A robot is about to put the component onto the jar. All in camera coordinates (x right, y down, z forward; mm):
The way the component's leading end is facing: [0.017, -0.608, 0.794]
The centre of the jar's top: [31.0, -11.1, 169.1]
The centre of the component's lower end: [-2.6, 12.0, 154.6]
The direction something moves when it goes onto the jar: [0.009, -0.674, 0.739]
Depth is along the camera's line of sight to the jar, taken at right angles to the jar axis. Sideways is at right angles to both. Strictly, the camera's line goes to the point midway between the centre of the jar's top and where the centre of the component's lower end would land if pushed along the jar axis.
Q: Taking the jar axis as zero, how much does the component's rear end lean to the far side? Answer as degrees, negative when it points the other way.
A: -5
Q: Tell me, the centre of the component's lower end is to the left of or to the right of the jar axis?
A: left
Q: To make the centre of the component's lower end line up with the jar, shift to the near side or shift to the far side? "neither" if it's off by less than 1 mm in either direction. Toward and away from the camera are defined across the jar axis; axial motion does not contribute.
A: near side
